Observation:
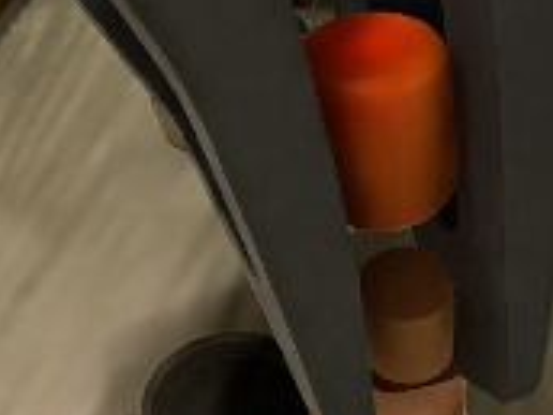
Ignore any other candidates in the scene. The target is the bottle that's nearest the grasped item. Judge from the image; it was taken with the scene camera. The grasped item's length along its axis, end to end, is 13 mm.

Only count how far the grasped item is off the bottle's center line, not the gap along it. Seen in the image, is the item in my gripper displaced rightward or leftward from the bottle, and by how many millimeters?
Leftward, 1.5 mm

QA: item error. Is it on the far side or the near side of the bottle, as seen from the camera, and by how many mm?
Near side, 0.7 mm

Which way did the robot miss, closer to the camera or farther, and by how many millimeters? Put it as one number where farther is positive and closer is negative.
-0.7 mm

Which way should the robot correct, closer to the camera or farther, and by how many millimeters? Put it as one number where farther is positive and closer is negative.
+0.7 mm
